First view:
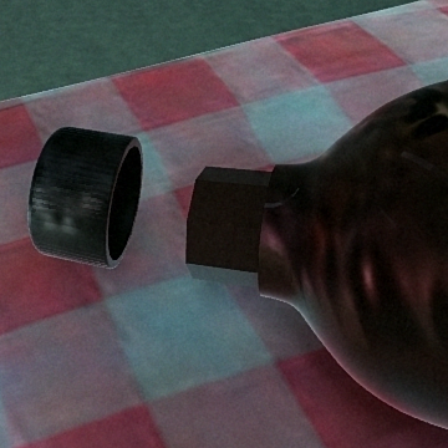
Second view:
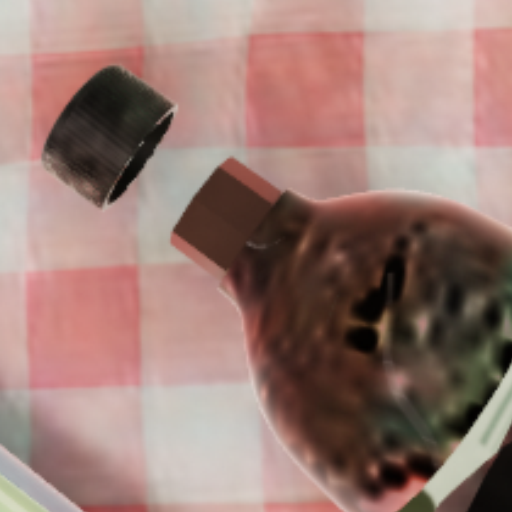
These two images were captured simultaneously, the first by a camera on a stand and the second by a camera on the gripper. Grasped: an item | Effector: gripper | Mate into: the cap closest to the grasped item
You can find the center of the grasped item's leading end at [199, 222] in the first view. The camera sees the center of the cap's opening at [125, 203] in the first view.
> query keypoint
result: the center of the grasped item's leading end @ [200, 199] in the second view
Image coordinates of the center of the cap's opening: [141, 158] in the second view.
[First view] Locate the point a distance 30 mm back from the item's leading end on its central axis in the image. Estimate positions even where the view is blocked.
[354, 239]

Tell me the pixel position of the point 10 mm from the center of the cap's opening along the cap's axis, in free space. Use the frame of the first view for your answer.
[171, 212]

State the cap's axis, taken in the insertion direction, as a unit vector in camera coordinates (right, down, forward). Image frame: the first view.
[-0.93, -0.18, 0.31]

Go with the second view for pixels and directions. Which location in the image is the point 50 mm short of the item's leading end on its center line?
[397, 341]

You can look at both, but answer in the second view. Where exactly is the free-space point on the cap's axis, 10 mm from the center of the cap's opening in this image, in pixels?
[178, 184]

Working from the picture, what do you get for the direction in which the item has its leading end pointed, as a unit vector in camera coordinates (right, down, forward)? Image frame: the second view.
[-0.80, -0.56, 0.21]

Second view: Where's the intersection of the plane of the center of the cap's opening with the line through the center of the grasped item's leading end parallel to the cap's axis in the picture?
[142, 158]

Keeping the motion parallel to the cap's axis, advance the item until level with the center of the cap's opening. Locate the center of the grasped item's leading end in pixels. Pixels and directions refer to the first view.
[125, 208]

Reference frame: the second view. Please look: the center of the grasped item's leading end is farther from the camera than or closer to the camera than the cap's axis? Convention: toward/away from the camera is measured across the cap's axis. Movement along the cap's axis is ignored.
Farther

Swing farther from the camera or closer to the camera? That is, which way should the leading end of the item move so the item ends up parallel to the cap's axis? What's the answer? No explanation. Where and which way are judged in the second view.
Closer

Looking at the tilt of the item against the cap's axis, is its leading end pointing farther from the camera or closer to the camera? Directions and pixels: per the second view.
Farther

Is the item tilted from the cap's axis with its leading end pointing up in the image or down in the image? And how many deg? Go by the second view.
Up, 1°
